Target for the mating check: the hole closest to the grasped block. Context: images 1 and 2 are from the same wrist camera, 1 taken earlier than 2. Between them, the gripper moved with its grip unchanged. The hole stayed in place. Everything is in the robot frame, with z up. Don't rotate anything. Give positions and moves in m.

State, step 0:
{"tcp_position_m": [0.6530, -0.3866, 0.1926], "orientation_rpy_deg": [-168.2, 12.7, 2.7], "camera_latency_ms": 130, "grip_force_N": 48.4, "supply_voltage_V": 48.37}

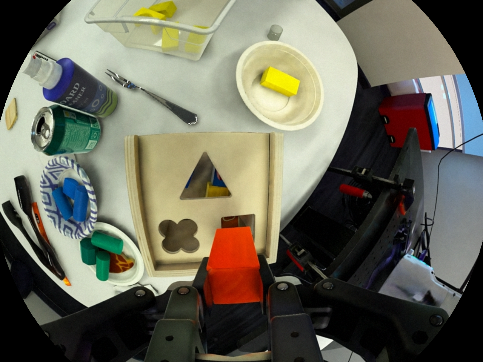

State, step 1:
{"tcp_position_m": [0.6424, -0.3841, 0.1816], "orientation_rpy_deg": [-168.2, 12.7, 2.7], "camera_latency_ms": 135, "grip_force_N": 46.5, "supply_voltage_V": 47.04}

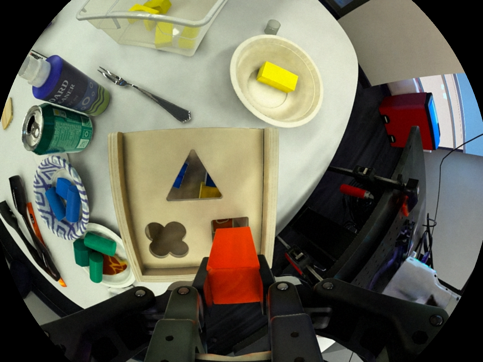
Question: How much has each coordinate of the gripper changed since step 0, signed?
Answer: [-0.0106, 0.0025, -0.0110]
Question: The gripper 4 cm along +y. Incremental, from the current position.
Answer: [0.0000, 0.0400, 0.0000]
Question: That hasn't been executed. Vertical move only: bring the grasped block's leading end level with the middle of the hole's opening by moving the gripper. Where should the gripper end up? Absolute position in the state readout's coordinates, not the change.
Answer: [0.6424, -0.3841, 0.1687]
